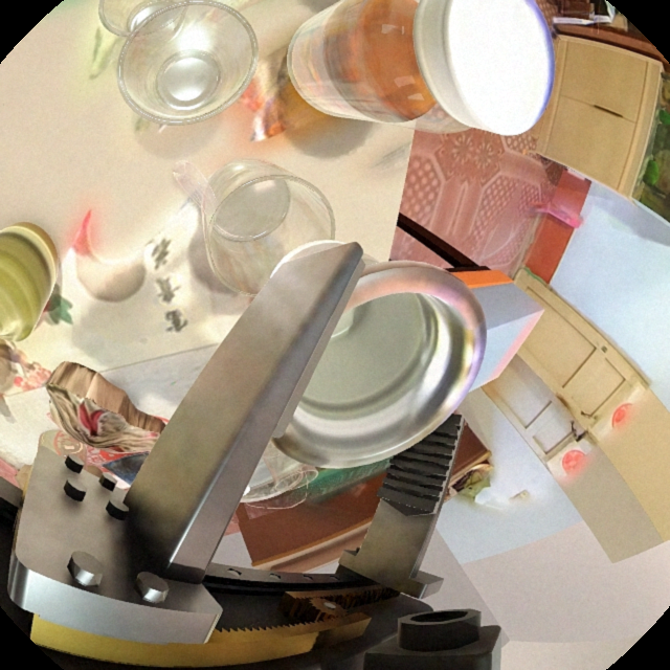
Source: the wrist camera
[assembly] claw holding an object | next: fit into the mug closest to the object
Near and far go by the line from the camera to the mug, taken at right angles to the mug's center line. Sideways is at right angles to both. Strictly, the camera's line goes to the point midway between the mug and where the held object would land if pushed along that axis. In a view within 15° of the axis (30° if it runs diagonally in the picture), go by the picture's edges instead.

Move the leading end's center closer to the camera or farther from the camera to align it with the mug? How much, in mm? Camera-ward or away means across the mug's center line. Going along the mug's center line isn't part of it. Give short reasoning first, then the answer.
Leading end at [321, 294], mug at [274, 241]
Gap along the axis ≈ 36.1 mm
Pushed straight in, it lands at [297, 260]
Its miss has a component of 28.4 px farther from the camera
Scale that way ≈ 1.51 px/mm
Offset = 28.4 / 1.51 = 18.8 mm
Answer: 18.8 mm closer
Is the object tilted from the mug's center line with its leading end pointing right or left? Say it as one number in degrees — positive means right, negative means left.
+1
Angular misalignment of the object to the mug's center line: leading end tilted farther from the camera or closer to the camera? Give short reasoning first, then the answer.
If it were straight, the object would be seen about 42° from end-on
It's seen about 28° from end-on
Its tail end leans 42 - 28 = 14° closer to the camera, so its leading end points farther from the camera
Answer: farther
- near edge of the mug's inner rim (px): [238, 192]
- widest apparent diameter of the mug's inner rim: 127 px
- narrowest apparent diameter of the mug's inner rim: 109 px
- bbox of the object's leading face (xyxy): [266, 239, 372, 341]
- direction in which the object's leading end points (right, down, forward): [-0.31, -0.50, 0.81]
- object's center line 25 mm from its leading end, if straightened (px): [345, 326]
